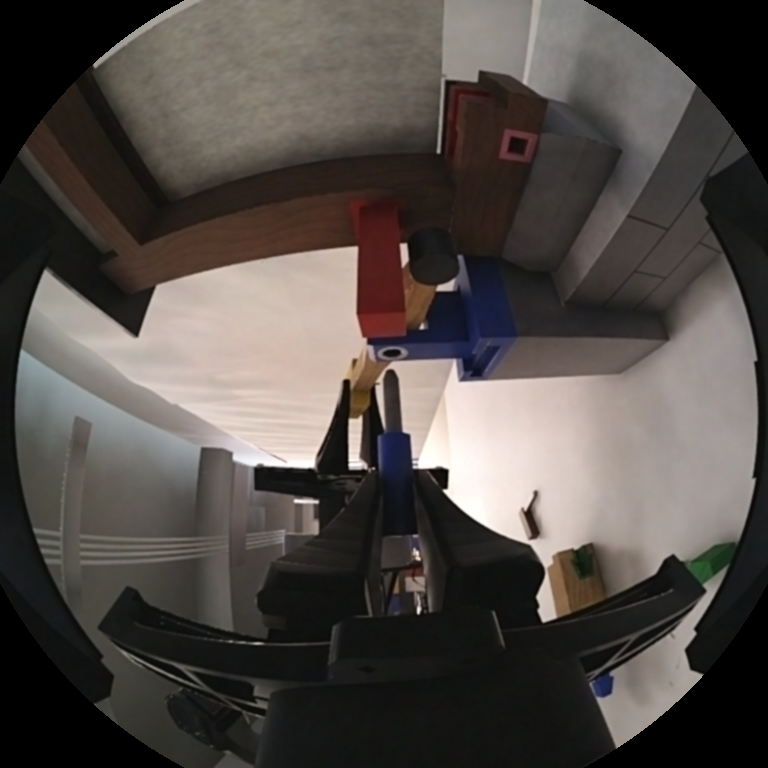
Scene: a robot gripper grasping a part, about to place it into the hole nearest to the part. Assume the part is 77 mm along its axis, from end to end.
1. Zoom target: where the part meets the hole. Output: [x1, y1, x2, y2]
[340, 330, 440, 430]
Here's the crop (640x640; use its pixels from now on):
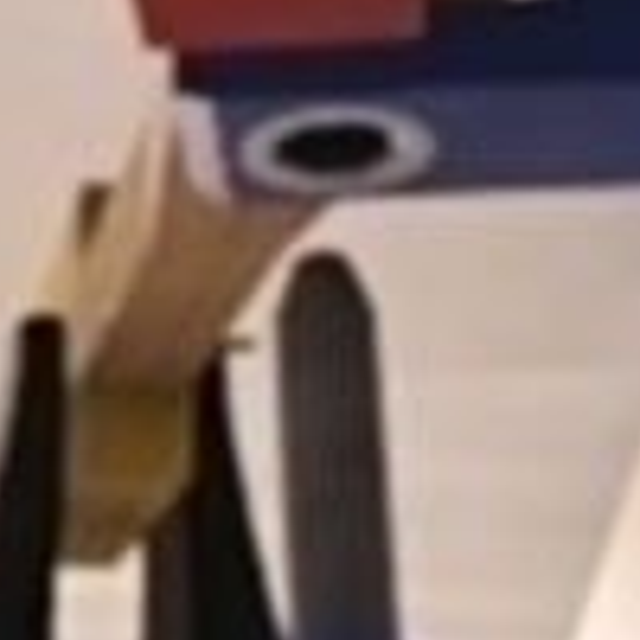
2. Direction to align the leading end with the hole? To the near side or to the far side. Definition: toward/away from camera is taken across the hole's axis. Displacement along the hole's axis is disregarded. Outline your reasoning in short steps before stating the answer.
Leading end at (321, 261), hole at (337, 150)
Gap along the axis ≈ 8.0 mm
Pushed straight in, it lands at (315, 165)
Its miss has a component of 13.8 px to the far side
Scale that way ≈ 5.41 px/mm
Offset = 13.8 / 5.41 = 2.6 mm
Answer: Near side
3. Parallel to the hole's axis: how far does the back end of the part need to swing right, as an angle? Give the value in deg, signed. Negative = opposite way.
0
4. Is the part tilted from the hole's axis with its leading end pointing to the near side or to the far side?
Far side
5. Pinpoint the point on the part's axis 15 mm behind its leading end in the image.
(332, 435)
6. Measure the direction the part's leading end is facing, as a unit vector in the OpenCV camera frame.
[-0.04, -0.86, 0.50]
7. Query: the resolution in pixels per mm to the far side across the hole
5.5
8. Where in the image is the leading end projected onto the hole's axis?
(342, 247)
